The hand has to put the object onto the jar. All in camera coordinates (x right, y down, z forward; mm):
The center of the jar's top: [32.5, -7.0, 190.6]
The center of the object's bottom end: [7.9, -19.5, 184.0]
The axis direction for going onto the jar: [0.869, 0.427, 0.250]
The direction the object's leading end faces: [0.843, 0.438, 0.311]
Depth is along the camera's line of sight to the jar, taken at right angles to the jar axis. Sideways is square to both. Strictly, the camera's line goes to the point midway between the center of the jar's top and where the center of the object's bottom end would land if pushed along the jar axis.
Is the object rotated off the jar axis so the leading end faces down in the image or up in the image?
down
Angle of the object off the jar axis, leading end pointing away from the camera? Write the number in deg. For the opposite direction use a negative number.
3
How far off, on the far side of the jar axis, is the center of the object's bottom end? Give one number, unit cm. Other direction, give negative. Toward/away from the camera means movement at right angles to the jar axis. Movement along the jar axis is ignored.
0.06
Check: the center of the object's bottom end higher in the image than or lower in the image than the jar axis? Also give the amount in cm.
higher, 0.03 cm
